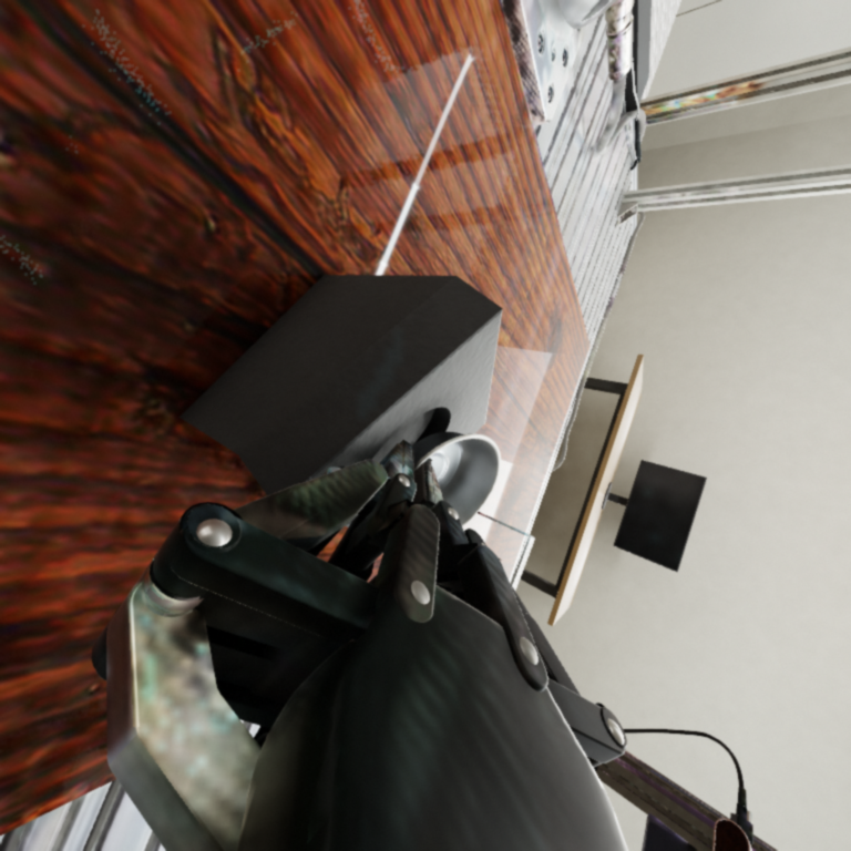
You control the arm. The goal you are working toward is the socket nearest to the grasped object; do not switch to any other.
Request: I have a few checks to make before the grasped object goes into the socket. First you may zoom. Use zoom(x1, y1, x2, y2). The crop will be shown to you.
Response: zoom(310, 300, 520, 510)
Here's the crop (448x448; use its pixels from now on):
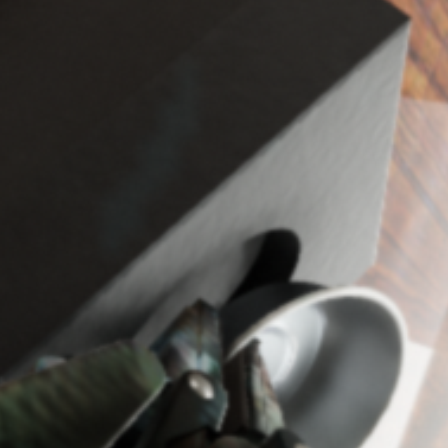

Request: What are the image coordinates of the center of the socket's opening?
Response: (207, 329)

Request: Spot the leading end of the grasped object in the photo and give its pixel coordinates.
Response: (249, 367)

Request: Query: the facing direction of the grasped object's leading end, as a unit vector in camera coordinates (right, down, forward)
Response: [-0.55, -0.49, 0.68]

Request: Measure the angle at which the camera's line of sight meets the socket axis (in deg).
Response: 72

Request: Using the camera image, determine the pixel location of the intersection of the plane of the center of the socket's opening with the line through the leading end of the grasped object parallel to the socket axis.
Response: (218, 336)

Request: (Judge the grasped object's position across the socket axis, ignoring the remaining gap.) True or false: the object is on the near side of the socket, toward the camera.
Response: False

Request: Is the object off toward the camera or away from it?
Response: away

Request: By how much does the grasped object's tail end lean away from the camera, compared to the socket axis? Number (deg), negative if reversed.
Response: -23
